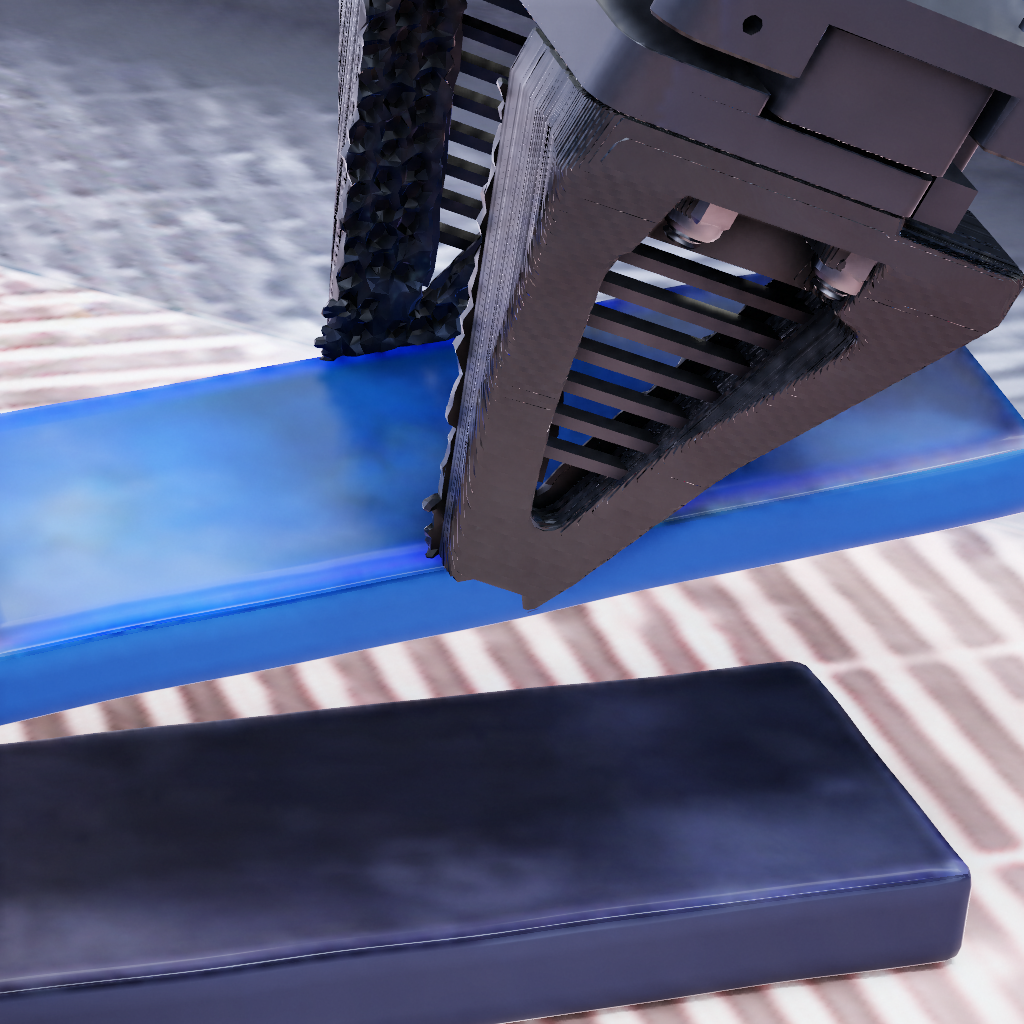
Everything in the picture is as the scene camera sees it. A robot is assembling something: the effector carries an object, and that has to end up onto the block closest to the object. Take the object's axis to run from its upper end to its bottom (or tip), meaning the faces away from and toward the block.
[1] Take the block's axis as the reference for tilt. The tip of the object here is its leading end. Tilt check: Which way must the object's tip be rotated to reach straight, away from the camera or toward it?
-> The tip must be rotated 9° toward the camera.

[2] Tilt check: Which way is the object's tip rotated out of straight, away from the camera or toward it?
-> The tip is rotated 9° away from the camera.

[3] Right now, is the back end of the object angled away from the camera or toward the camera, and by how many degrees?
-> Toward the camera, 9 degrees

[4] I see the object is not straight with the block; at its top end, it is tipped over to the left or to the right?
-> It is tipped to the left.

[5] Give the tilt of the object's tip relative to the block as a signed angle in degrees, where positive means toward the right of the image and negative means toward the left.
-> +5°

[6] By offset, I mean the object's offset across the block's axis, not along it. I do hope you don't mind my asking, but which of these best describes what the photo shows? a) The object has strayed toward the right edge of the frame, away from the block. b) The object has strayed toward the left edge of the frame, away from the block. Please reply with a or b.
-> a

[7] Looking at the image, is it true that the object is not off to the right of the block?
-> No

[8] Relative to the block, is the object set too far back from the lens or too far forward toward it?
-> Too far back from the lens, 1.9 mm.

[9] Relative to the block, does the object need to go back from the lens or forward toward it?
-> Forward toward the lens, 1.9 mm.
